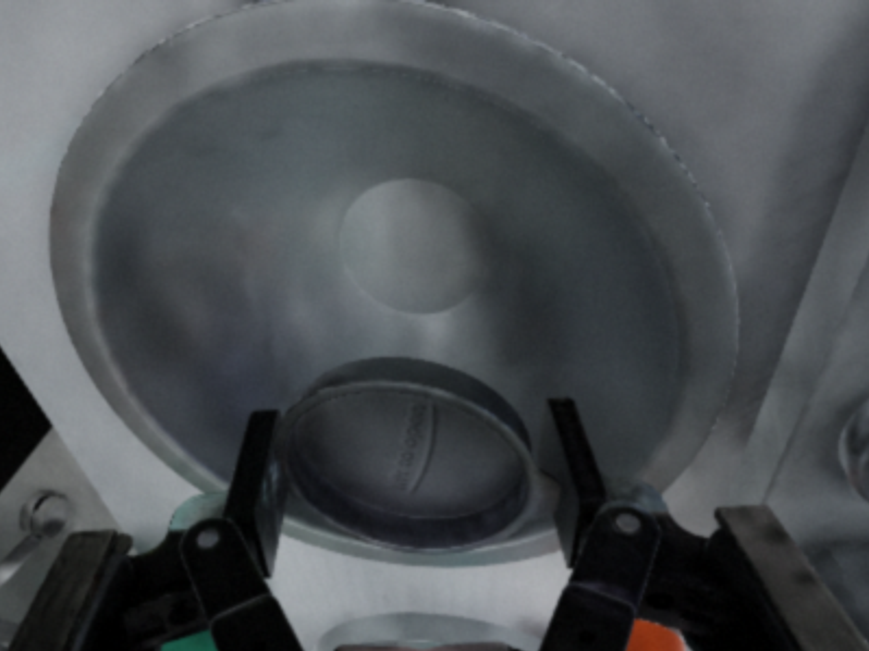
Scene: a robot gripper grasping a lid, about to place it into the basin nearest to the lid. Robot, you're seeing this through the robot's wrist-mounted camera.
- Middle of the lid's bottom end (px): [409, 447]
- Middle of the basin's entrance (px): [369, 383]
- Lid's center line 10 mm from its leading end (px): [402, 478]
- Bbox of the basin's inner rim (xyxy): [90, 66, 683, 551]
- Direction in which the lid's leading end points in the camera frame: [0.19, -0.72, 0.67]
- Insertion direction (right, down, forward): [0.20, -0.69, 0.70]
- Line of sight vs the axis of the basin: 43°

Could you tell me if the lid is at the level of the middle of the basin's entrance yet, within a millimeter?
No
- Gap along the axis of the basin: 9.0 mm
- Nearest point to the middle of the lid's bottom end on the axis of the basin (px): [361, 407]
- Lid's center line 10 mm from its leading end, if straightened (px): [402, 477]
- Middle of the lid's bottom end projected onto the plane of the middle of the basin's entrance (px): [415, 423]

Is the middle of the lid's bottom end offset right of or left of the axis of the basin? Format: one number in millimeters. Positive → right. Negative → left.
14.2

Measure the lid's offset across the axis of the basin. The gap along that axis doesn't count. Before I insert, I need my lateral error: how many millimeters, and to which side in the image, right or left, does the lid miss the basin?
14.2 mm, right

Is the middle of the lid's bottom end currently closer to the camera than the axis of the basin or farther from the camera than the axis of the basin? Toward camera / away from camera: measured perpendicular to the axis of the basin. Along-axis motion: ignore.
Farther

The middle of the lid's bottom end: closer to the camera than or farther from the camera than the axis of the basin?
Farther

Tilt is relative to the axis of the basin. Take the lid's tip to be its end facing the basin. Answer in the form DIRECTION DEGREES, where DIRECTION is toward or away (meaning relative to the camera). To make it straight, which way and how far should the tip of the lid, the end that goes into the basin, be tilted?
away 2

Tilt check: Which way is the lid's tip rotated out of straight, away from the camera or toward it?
The tip is rotated 2° toward the camera.
